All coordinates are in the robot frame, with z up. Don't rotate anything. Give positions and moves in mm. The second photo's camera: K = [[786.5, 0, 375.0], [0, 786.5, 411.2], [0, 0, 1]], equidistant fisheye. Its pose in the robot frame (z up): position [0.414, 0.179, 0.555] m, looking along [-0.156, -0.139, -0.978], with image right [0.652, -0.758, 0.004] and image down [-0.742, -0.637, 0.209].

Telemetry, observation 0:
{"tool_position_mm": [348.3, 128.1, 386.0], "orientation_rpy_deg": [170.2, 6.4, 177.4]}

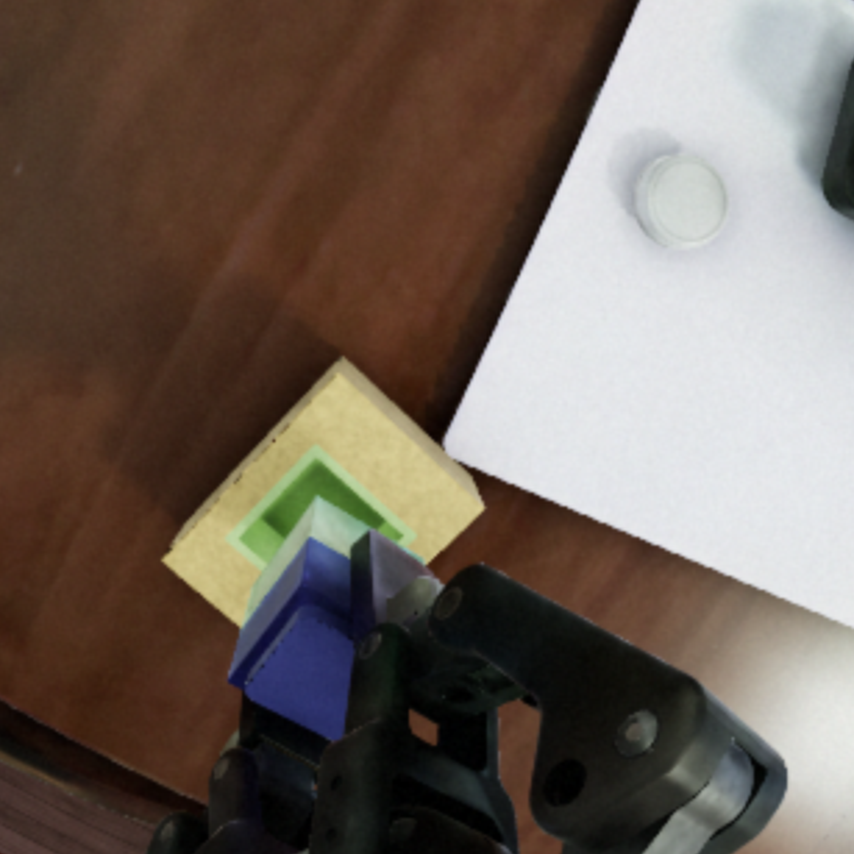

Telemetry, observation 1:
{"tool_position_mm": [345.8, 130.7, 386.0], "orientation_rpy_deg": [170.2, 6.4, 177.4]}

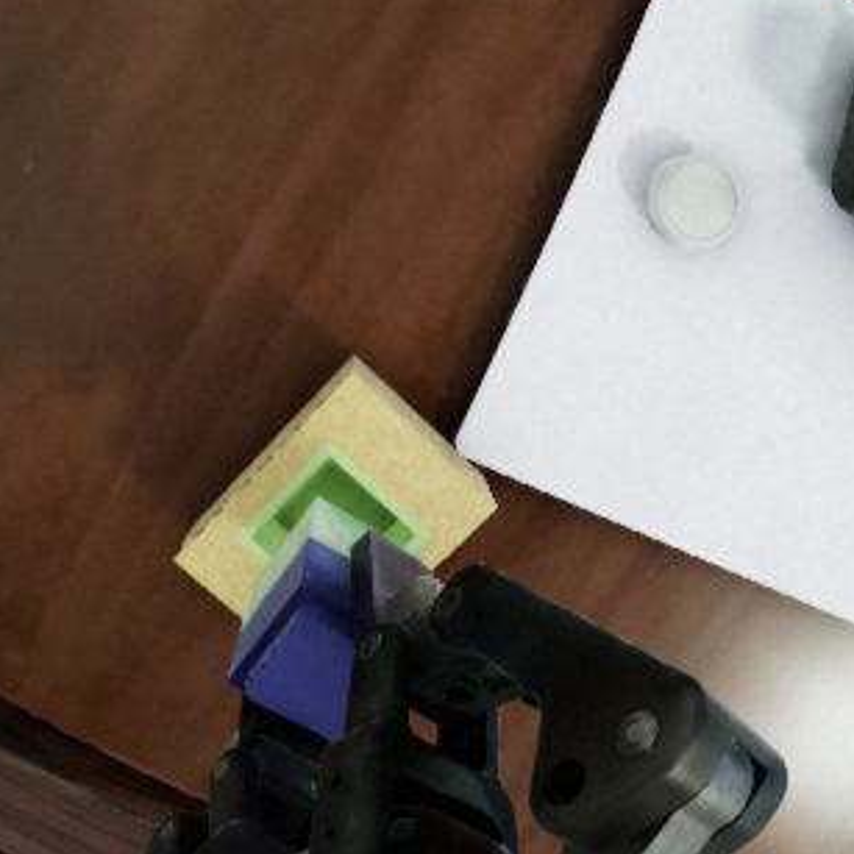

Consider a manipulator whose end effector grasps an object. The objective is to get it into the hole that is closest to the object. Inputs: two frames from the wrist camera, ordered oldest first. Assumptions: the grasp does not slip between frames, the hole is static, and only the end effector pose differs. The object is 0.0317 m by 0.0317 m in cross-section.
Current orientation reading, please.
[170.2, 6.4, 177.4]

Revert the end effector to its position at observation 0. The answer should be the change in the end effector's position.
[2.5, -2.6, 0.0]
